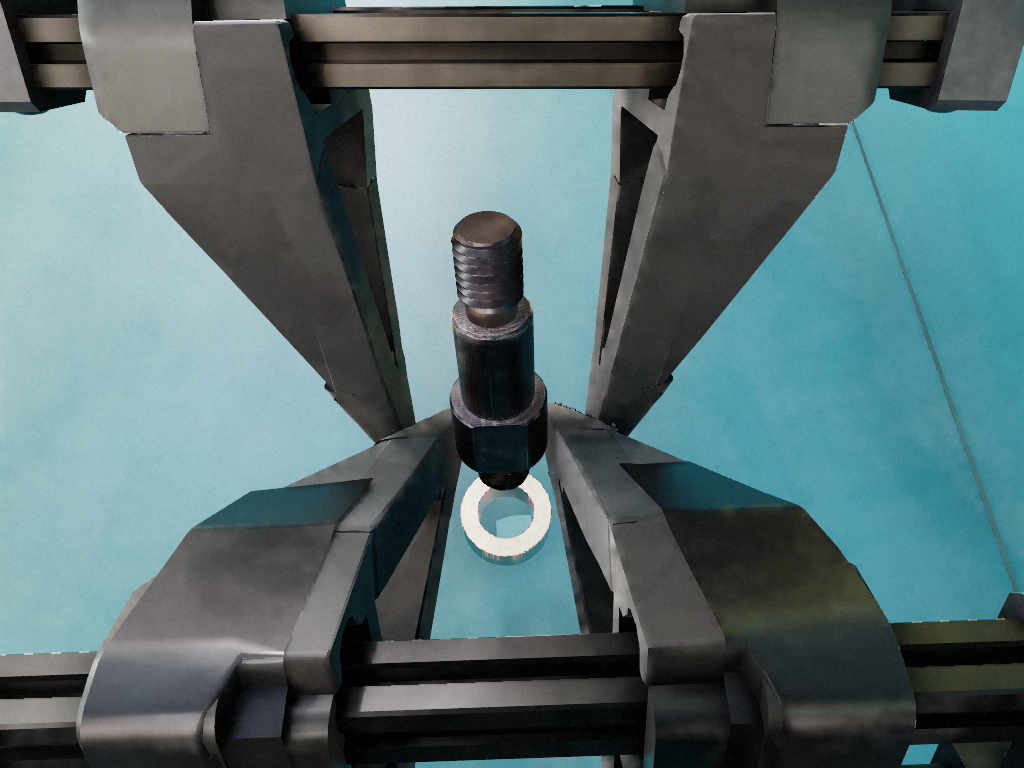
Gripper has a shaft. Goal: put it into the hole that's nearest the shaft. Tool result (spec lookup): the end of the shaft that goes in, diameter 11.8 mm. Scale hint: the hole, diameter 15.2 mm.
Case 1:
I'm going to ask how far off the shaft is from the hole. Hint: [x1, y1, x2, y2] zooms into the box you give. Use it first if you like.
[360, 260, 660, 560]
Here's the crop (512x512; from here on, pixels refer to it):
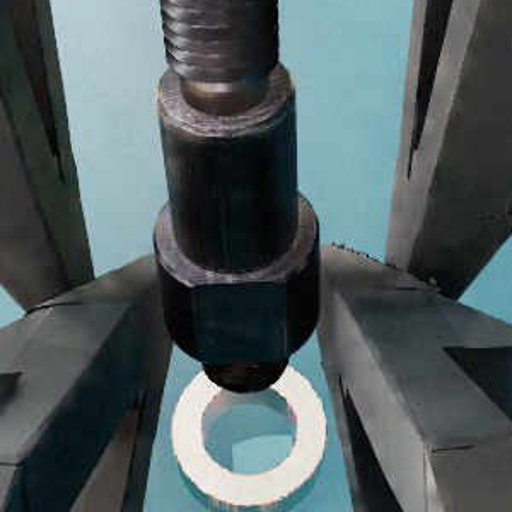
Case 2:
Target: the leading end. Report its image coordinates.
(244, 363)
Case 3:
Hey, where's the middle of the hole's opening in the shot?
(249, 428)
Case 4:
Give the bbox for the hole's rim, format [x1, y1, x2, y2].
[201, 382, 296, 475]
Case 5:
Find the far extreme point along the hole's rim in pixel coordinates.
(246, 382)
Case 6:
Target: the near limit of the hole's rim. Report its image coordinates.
(251, 475)
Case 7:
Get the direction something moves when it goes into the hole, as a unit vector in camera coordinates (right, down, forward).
[0.01, 0.48, 0.88]
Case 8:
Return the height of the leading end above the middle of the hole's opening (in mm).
34
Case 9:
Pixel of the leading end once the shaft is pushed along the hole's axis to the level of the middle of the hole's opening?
(248, 442)
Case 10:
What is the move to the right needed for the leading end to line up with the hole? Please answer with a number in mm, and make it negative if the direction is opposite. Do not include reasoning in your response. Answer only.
0
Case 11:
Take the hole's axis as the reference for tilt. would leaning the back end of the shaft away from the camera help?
no
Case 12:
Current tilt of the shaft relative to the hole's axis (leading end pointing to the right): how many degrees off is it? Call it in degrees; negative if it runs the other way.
1
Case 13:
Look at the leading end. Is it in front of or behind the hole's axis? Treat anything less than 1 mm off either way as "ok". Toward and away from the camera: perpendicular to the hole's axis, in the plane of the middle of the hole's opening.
in front
